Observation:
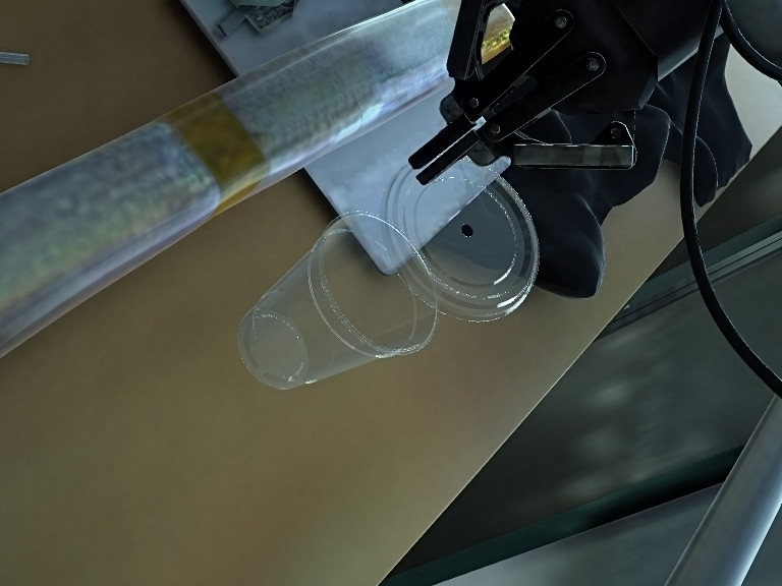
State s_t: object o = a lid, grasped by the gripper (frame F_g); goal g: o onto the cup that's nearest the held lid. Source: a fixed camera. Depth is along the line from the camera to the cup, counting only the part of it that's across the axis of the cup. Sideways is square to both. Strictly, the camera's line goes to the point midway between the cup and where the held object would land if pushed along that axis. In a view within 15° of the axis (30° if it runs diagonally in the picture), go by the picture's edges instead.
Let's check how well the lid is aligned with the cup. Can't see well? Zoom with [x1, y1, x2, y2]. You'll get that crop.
[150, 80, 570, 500]
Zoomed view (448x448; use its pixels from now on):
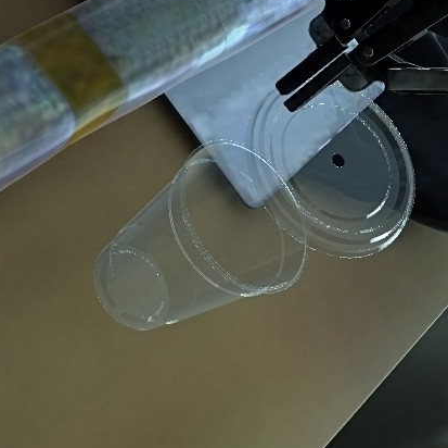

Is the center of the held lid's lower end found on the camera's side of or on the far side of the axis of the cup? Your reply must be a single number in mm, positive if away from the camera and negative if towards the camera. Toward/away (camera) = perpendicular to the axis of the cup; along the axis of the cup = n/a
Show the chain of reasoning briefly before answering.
Leading end at (330, 167), cup at (247, 214)
Gap along the axis ≈ 81.3 mm
Pushed straight on, it lands at (226, 231)
Its miss has a component of 26.8 px towards the camera
Scale that way ≈ 1.23 px/mm
Offset = 26.8 / 1.23 = 21.8 mm
So: -21.8

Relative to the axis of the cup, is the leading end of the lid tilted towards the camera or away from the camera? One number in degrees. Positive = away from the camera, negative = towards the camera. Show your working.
If it were straight, the lid would be seen about 53° from end-on
It's seen about 41° from end-on
Its tail end leans 53 - 41 = 12° towards the camera, so its leading end points away from the camera
So: 12
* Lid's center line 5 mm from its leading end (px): (335, 162)
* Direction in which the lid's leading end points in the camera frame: [-0.47, 0.37, 0.80]
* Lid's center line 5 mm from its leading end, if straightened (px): (337, 162)
